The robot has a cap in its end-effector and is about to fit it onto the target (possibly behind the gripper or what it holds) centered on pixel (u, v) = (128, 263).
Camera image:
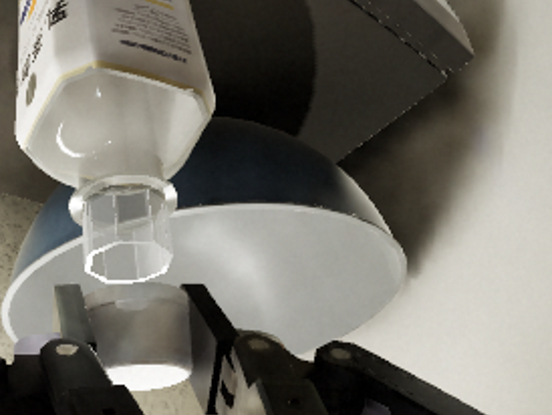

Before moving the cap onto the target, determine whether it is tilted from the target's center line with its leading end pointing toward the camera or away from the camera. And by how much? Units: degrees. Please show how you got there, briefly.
If it were straight, the cap would be seen about 66° from end-on
It's seen about 69° from end-on
Its back end leans 69 - 66 = 3° away from the camera, so its leading end points toward the camera
So: Toward, 3 degrees
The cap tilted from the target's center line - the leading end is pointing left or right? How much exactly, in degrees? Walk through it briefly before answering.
Leading end at [132, 304]
20 mm back along its center line: [137, 373]
If it were straight, that would be at [136, 372]
The difference has a component of 0.4 px right
At about 3.74 px/mm, that's 0.4 / 3.74 = 0.1 mm
Its back end leans asin(0.1 / 20) = 0° that way
So: 0 degrees
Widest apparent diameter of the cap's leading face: 113 px
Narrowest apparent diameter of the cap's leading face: 41 px
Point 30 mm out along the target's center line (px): [135, 362]
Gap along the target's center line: 13.0 mm
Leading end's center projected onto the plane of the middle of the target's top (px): [128, 263]
